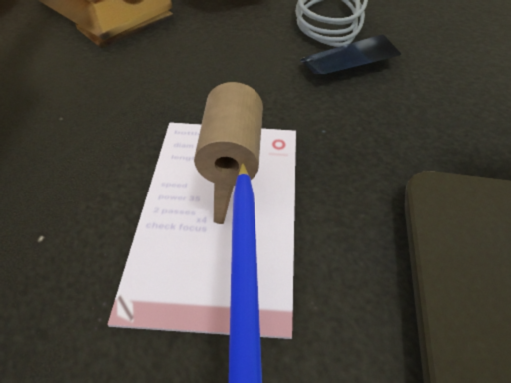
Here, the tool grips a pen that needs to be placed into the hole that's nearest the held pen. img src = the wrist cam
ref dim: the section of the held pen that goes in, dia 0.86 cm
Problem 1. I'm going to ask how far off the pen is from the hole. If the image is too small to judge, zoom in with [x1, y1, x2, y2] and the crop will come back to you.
[180, 110, 290, 220]
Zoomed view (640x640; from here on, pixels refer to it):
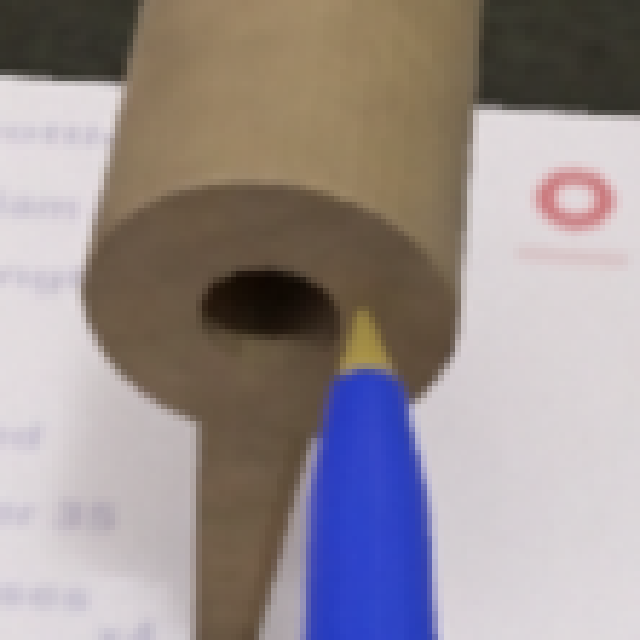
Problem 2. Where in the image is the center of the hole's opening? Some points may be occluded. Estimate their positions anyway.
(270, 318)
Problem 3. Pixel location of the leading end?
(363, 314)
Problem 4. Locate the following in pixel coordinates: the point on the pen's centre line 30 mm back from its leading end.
(365, 587)
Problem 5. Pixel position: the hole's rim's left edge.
(198, 309)
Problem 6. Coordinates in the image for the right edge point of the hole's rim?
(341, 328)
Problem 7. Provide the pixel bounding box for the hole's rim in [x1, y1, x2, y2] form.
[199, 268, 340, 366]
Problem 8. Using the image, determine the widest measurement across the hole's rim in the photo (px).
143 px
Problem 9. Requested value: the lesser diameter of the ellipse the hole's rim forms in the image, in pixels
96 px
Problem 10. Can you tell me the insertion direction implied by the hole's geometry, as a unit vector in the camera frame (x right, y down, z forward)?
[0.06, -0.77, 0.63]
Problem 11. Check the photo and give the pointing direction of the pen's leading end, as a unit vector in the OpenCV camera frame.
[-0.03, -0.66, 0.75]
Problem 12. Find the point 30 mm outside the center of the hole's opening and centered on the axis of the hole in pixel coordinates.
(224, 636)
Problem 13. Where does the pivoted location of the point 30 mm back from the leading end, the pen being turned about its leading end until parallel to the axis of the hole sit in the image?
(329, 635)
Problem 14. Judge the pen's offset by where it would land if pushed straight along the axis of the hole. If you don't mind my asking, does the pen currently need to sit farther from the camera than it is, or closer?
farther
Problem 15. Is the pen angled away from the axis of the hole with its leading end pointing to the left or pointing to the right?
left
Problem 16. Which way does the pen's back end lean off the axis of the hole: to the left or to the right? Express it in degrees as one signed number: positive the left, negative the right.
-4
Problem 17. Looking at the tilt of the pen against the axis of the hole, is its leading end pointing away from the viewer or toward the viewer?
away
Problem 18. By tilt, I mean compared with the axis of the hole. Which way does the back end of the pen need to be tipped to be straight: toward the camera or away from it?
The back end needs to be tipped away from the camera.
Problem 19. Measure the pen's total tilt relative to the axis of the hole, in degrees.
11 deg
